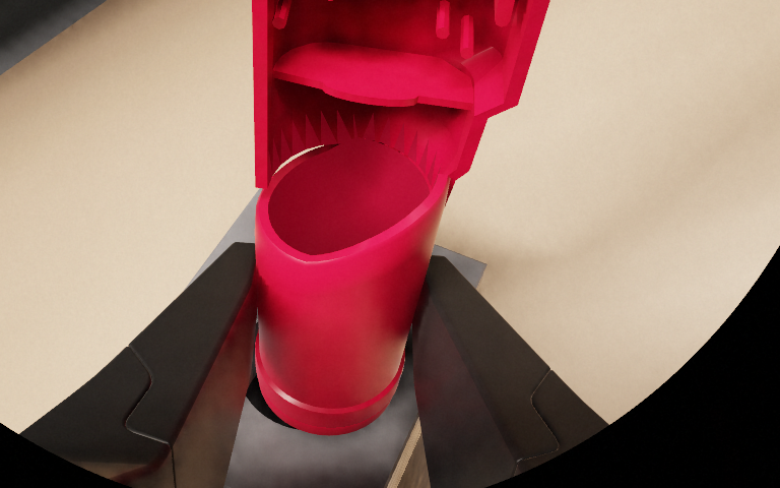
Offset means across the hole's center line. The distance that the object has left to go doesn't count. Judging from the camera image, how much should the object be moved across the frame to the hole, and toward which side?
3 mm toward the left
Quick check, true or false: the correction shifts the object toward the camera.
False
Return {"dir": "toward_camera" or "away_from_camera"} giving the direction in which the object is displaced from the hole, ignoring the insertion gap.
{"dir": "toward_camera"}
